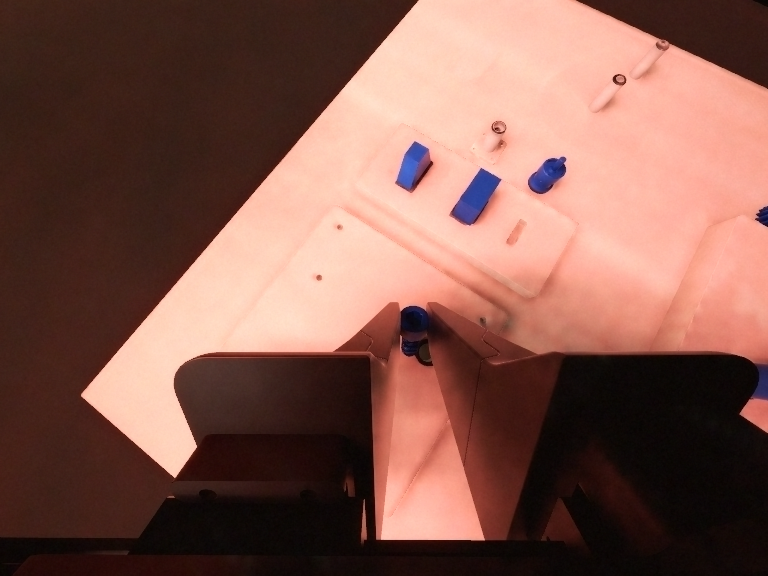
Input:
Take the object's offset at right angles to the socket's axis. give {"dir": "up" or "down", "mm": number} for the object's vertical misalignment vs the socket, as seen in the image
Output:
{"dir": "up", "mm": 2}
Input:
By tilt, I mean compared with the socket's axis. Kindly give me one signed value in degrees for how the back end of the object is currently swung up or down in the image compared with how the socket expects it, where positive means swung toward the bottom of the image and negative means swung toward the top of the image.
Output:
-26.4°
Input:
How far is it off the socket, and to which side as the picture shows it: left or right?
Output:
9 mm to the left
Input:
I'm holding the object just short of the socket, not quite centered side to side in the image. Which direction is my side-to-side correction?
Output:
Rightward.
